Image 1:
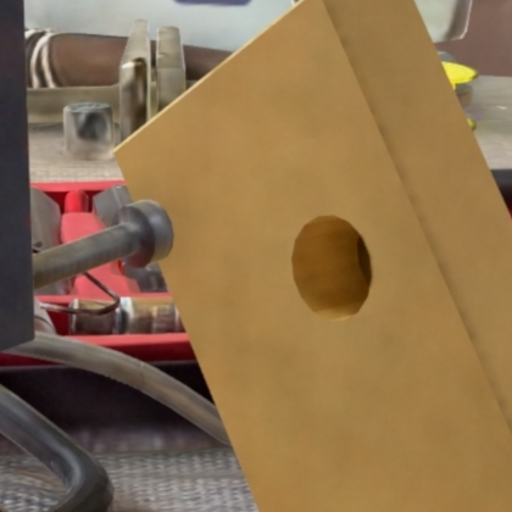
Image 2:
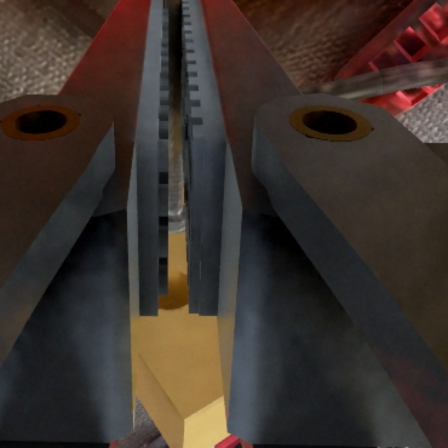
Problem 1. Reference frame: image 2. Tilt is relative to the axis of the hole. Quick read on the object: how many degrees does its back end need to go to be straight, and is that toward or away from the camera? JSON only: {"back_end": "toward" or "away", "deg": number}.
{"back_end": "toward", "deg": 7}
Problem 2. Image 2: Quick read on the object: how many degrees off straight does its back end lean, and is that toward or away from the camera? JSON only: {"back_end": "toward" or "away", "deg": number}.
{"back_end": "away", "deg": 7}
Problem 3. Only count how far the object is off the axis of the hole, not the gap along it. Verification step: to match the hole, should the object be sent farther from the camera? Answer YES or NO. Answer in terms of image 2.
YES
